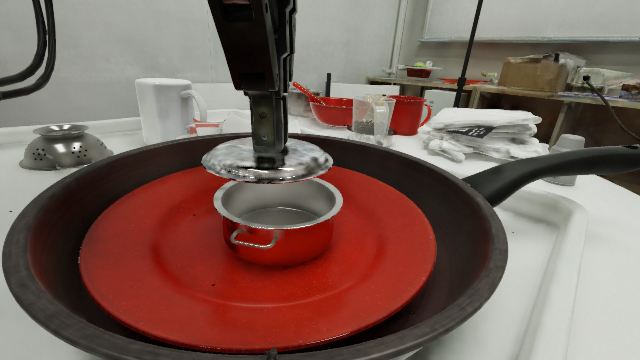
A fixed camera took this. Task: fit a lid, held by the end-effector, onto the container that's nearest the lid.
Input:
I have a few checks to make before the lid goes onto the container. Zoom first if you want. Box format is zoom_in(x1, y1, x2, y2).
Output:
zoom_in(140, 60, 380, 300)
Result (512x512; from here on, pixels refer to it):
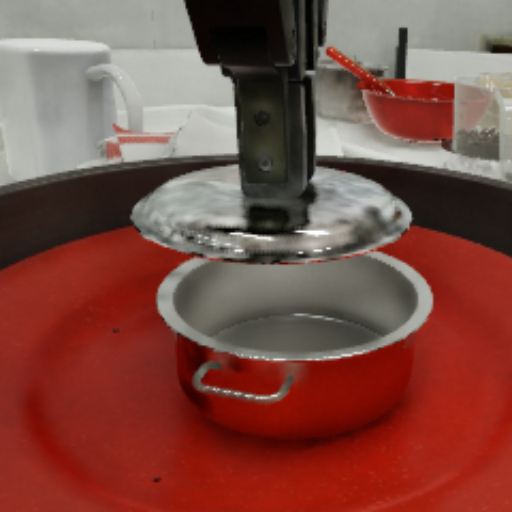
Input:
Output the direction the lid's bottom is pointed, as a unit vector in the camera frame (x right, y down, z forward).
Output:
[-0.06, 0.92, 0.38]
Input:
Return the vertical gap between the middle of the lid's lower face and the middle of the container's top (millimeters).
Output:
28.8 mm
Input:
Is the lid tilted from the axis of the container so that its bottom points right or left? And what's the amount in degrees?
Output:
0°
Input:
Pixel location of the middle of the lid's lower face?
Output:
[276, 211]
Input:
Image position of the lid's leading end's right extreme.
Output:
[409, 213]
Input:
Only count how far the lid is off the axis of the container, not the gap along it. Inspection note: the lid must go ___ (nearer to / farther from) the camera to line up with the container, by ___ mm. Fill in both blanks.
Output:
Nearer to, 3.3 mm
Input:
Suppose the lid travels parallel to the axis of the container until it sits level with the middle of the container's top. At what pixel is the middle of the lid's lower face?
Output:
[276, 283]
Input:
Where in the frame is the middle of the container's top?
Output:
[298, 287]
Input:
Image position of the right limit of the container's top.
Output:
[431, 287]
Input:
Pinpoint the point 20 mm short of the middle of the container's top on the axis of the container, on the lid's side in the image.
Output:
[299, 237]
